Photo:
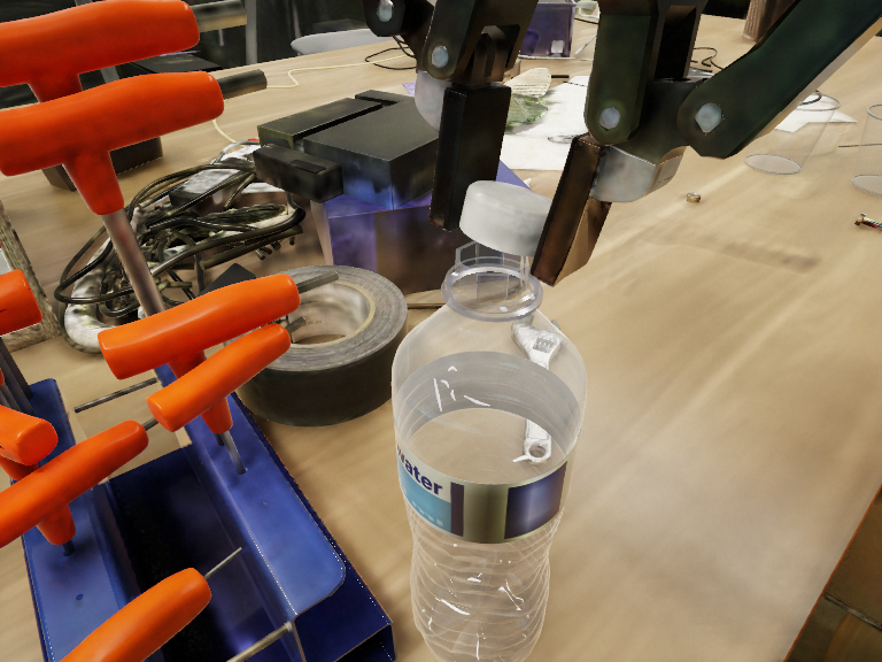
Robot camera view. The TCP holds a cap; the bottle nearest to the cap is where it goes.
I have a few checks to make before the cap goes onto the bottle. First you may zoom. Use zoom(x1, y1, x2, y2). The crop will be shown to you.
zoom(380, 120, 560, 300)
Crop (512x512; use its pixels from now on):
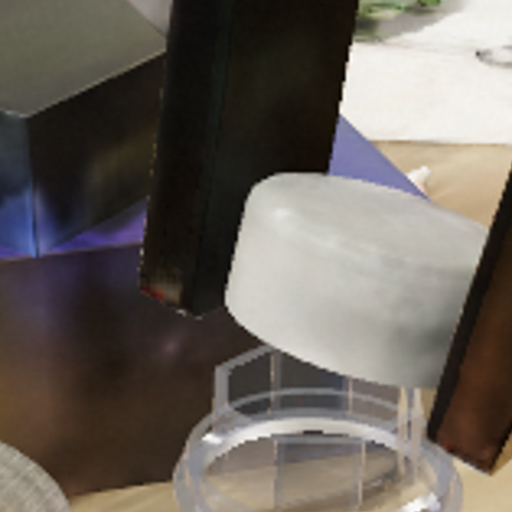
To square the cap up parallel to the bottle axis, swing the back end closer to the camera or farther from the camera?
Closer
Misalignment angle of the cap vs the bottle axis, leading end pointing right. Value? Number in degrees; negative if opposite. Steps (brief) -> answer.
Leading end at (356, 330)
10 mm back along its center line: (387, 231)
If it were straight, that would be at (364, 233)
The difference has a component of 23.9 px right
At about 10.74 px/mm, that's 23.9 / 10.74 = 2.2 mm
Its back end leans asin(2.2 / 10) = 13° that way, so its leading end points left
Answer: -13
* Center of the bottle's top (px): (317, 389)
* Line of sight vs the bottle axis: 61°
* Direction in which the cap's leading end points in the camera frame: [-0.24, 0.85, 0.48]
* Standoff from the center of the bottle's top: 6.3 mm
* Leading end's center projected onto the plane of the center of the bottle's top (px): (352, 386)
